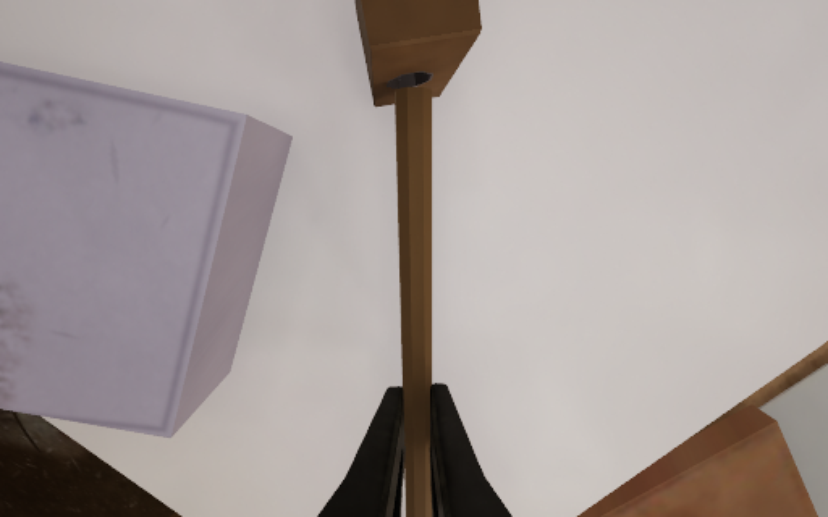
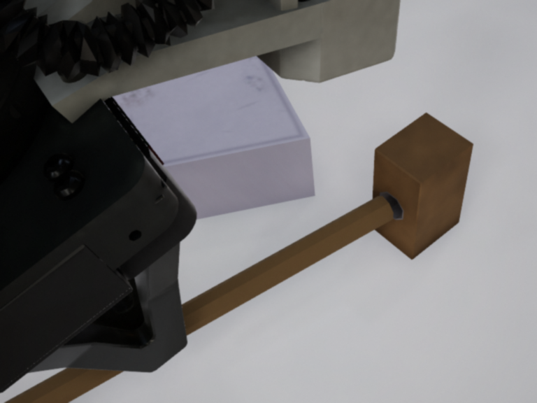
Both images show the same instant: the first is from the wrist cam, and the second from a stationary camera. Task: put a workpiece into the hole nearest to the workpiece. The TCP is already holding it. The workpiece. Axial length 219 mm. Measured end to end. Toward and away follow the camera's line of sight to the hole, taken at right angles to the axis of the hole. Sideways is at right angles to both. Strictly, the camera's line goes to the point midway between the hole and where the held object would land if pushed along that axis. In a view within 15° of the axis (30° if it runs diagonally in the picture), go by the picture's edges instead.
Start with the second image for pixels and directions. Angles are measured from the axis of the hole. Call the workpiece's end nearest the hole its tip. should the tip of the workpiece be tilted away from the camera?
yes

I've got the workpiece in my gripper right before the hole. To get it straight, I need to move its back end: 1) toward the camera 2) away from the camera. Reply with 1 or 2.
1

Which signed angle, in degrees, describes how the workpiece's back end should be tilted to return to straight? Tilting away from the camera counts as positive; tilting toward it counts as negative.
-5.8°

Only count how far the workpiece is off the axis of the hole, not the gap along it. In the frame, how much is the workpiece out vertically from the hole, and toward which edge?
1 mm, toward the top edge

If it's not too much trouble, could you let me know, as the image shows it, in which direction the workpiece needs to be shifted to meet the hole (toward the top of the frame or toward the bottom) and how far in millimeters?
Toward the bottom of the frame, 1 mm

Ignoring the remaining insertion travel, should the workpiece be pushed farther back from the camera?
Yes.

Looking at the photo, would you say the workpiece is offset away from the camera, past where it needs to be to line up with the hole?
No

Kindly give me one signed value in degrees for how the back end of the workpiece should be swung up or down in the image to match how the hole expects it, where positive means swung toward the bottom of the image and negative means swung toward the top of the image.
+7.3°

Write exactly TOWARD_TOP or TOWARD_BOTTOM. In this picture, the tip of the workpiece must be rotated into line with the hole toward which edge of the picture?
TOWARD_TOP
